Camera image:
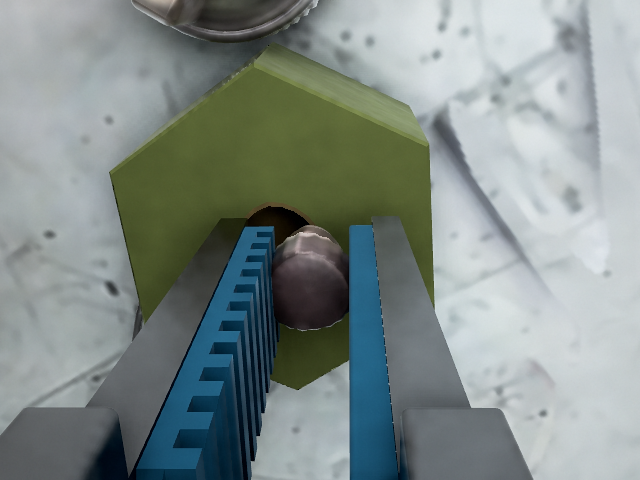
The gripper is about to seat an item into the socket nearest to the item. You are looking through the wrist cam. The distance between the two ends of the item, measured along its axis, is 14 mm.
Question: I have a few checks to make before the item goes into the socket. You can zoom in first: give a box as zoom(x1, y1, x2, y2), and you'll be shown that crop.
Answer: zoom(170, 130, 410, 370)
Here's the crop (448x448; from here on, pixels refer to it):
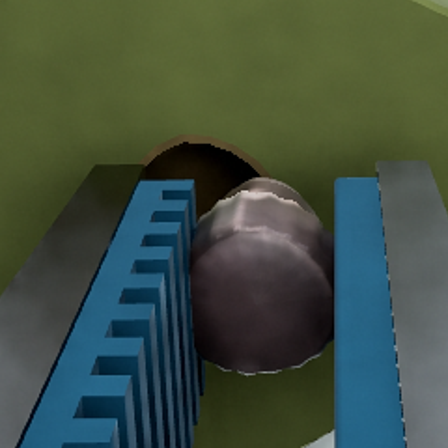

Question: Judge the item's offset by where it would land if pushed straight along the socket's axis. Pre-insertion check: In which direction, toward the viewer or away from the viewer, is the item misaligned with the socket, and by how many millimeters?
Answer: Toward the viewer, 3.6 mm

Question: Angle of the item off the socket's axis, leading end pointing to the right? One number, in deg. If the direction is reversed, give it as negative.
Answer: 0

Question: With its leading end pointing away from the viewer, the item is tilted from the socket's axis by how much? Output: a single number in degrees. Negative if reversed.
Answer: 0

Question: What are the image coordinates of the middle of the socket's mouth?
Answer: (201, 214)

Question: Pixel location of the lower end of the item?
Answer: (266, 220)

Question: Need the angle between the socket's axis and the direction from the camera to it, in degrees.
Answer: 24°

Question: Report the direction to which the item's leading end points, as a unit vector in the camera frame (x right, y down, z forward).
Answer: [0.03, -0.39, 0.92]

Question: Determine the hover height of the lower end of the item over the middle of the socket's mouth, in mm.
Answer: 7.2 mm

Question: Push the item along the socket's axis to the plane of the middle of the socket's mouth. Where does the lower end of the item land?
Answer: (269, 186)

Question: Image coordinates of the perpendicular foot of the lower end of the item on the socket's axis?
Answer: (193, 250)

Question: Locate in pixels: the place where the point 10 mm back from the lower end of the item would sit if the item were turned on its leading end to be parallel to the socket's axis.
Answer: (260, 276)
